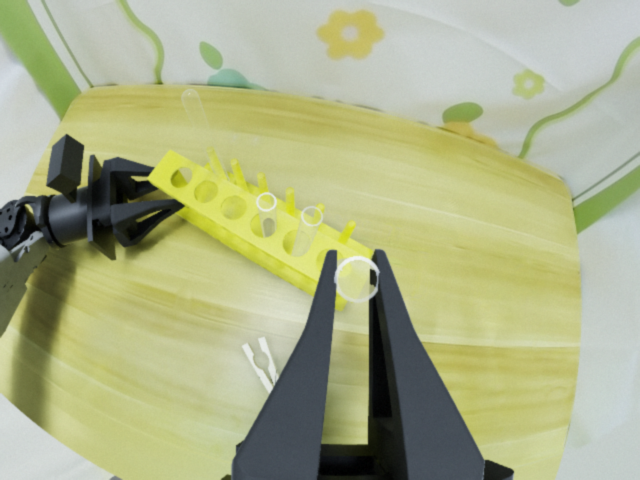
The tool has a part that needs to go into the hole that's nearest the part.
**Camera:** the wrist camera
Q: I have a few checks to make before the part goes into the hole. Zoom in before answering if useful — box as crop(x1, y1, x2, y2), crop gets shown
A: crop(290, 230, 390, 330)
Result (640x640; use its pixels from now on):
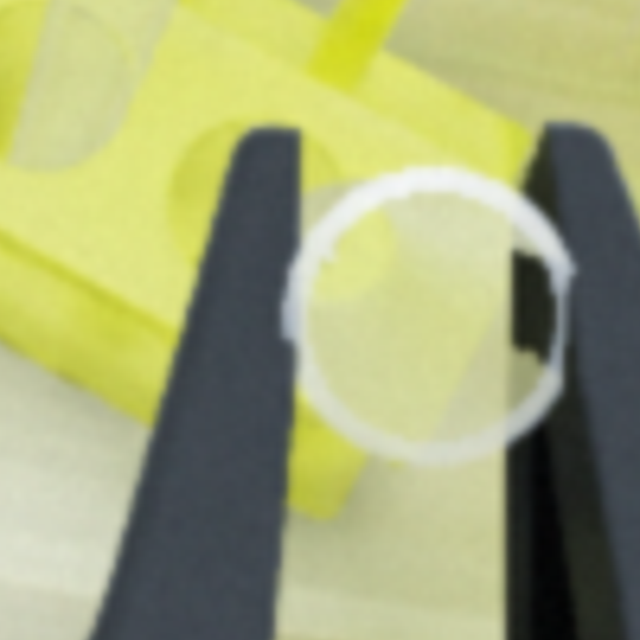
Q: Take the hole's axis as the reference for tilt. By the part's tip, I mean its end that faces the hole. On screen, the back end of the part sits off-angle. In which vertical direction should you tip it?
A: Up
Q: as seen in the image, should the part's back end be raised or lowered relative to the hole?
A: it should be raised.
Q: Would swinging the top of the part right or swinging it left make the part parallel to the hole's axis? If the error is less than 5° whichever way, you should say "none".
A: Right
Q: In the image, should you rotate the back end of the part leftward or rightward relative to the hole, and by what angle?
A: Rightward, 7°
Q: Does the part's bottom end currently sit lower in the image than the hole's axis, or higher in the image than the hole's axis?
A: Lower
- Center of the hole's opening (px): [259, 206]
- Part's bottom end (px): [333, 242]
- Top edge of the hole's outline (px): [258, 118]
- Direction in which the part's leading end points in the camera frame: [0.04, 0.07, 1.00]
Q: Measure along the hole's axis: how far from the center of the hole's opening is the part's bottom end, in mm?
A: Hard to tell from nearly end-on: probably 0 to 22 mm. A side view would help.
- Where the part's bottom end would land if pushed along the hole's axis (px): [323, 256]
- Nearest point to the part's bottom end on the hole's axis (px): [268, 191]
